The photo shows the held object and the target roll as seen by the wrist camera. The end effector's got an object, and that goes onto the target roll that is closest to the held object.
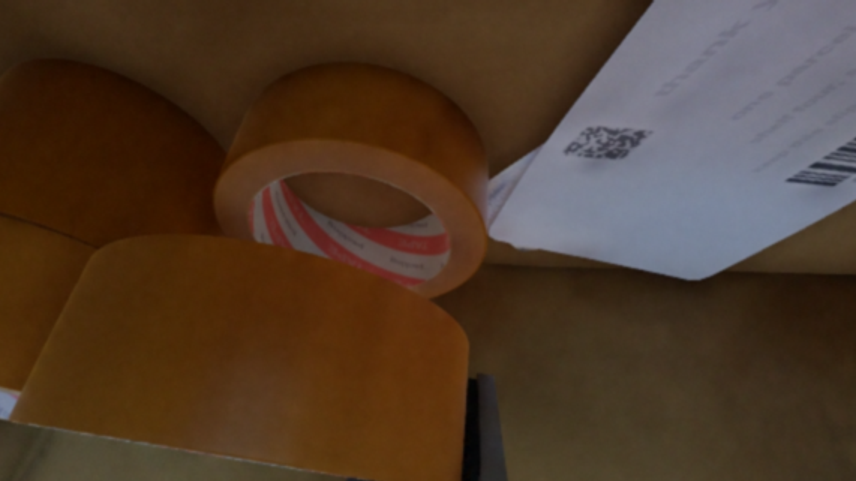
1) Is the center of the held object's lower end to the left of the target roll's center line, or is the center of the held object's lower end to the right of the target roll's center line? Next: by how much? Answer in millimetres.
12.9 mm left
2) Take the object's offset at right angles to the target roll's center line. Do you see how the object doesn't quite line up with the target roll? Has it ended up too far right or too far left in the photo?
It's ended up too far left.
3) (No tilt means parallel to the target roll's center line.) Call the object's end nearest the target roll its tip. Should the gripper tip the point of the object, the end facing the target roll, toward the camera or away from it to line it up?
Away from it
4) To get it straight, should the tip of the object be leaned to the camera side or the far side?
Lean it 4° to the far side.
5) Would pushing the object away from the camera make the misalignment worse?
No
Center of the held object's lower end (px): [288, 328]
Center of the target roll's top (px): [349, 243]
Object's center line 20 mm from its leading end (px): [270, 399]
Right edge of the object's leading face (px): [455, 362]
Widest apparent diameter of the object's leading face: 387 px
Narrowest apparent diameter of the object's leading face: 118 px
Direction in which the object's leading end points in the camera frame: [0.15, -0.88, 0.44]
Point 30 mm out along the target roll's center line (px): [334, 315]
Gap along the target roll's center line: 43.8 mm
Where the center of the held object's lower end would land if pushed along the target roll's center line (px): [319, 209]
